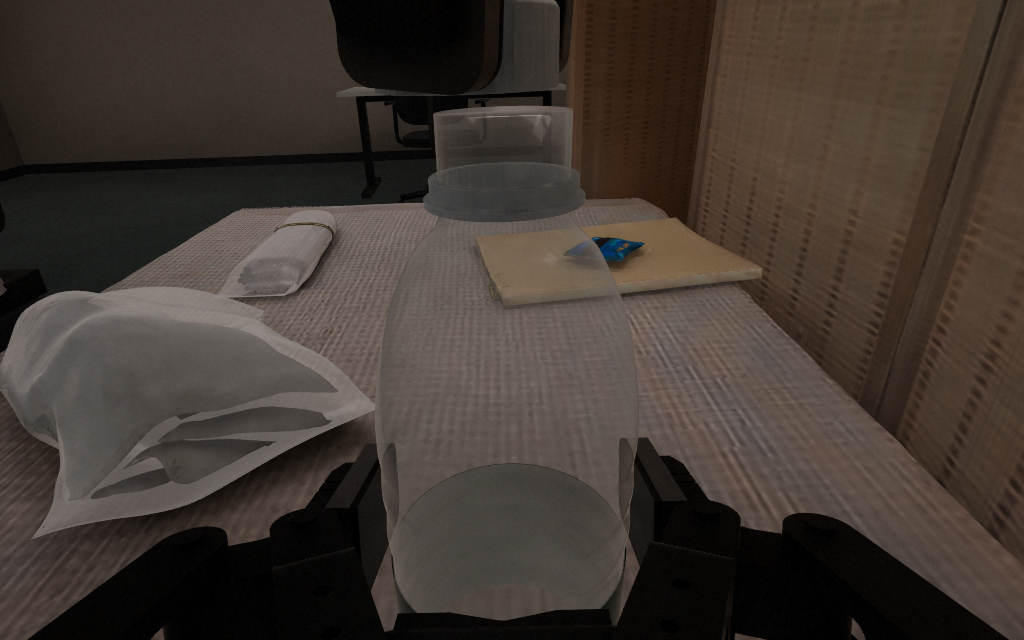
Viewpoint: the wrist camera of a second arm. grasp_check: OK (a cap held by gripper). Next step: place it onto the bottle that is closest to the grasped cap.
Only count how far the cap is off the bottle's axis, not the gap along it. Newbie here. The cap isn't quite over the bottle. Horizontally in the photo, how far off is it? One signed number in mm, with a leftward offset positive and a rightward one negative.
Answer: +6 mm

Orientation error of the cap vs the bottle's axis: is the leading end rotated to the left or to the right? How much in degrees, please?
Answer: 0 degrees

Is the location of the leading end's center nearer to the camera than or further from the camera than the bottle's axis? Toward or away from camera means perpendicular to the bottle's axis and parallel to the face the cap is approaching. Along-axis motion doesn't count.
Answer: nearer

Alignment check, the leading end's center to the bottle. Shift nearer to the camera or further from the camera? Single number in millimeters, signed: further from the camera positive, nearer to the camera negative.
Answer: +8

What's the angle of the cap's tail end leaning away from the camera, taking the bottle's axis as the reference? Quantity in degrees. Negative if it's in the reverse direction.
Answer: 0

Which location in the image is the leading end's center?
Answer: (467, 90)

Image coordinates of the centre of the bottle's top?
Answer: (503, 110)

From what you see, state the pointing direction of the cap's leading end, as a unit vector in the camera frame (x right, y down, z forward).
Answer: [0.03, 0.91, 0.42]

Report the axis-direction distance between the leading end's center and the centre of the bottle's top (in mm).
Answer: 4 mm

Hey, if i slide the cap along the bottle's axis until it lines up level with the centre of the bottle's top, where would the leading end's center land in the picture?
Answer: (469, 115)

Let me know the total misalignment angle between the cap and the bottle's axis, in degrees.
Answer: 0 degrees
